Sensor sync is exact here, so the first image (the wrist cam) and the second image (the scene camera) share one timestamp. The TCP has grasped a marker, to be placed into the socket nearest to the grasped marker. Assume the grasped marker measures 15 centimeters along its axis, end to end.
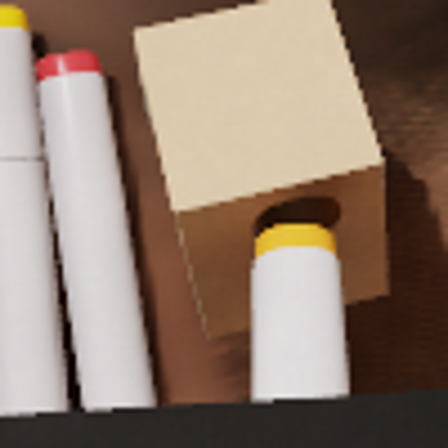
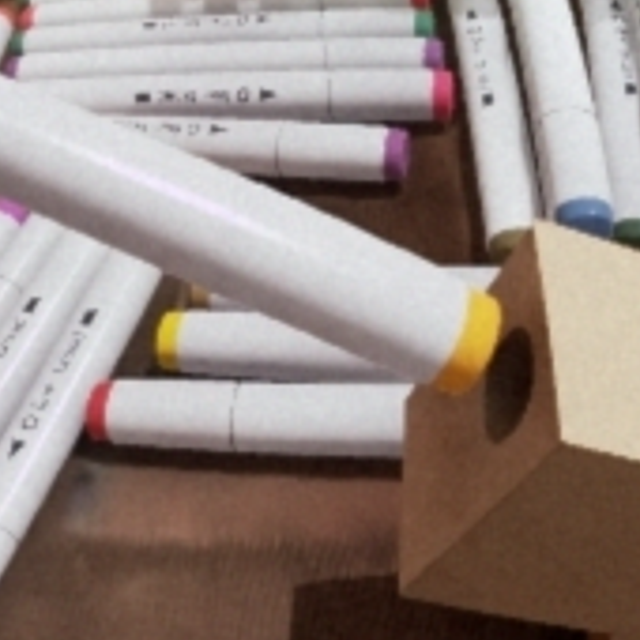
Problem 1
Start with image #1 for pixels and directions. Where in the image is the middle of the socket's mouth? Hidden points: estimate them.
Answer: (297, 220)
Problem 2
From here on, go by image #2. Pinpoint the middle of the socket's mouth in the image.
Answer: (507, 384)
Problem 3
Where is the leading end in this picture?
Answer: (479, 348)
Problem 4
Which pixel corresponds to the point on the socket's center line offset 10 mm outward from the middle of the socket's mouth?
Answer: (446, 368)
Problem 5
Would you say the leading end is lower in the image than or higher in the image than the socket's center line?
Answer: higher
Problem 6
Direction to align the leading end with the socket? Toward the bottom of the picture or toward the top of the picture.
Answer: down
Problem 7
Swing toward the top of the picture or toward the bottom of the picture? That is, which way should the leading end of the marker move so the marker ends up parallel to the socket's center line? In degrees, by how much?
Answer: up, 9°
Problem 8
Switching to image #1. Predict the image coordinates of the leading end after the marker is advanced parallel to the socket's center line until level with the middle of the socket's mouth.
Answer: (287, 211)
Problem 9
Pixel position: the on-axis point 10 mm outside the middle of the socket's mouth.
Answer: (310, 265)
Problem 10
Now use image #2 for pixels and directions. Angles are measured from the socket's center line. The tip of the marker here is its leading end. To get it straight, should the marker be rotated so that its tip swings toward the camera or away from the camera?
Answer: Away from the camera
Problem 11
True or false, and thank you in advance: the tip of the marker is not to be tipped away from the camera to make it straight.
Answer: False
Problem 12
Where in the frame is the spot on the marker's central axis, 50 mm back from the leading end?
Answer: (151, 201)
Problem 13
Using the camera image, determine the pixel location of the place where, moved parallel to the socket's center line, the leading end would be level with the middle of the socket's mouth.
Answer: (519, 359)
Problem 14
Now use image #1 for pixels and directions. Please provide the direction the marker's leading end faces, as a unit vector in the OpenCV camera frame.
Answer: [-0.09, -0.79, 0.60]
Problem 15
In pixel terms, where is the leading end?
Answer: (295, 241)
